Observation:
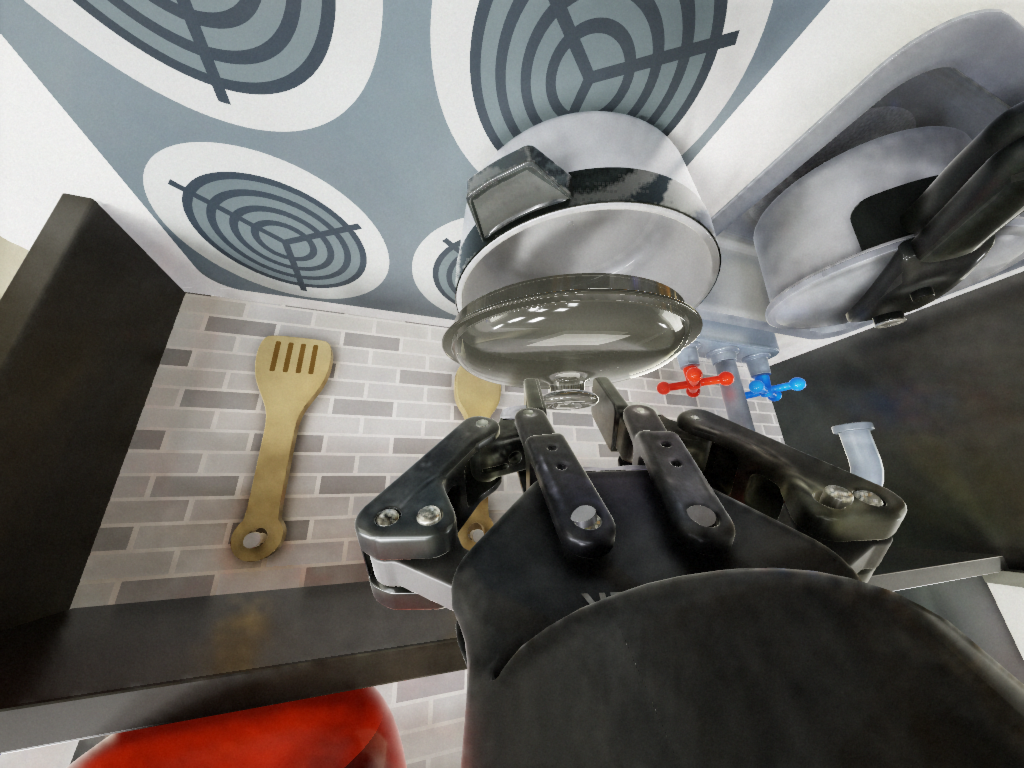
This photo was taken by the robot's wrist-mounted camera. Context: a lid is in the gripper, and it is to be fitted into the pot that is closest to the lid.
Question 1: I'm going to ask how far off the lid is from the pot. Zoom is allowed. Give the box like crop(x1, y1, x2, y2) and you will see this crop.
crop(440, 110, 890, 560)
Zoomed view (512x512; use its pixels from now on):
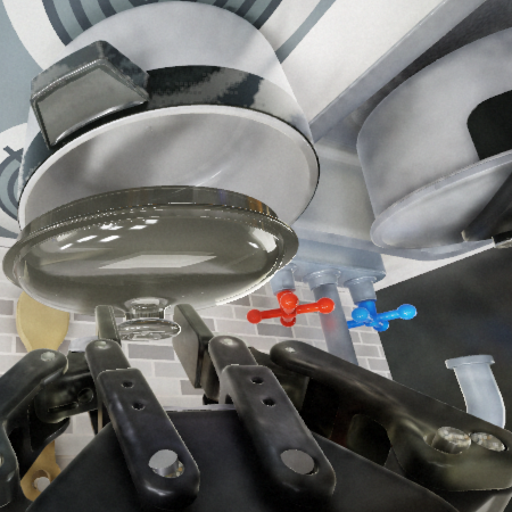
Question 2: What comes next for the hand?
Swing the lid's rear end 7 degrees closer to the camera, pivoting on its leading end. Move the lid 9.1 mm right and 4.6 mm closer to the camera. Then slide it straight in.
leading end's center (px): (140, 251)
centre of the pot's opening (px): (158, 223)
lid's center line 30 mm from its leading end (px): (144, 316)
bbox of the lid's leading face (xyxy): [14, 184, 279, 285]
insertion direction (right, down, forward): [-0.03, -0.94, 0.34]
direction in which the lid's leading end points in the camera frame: [-0.02, -0.98, 0.21]
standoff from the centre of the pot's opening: 10.0 mm
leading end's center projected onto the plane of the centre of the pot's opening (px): (139, 232)
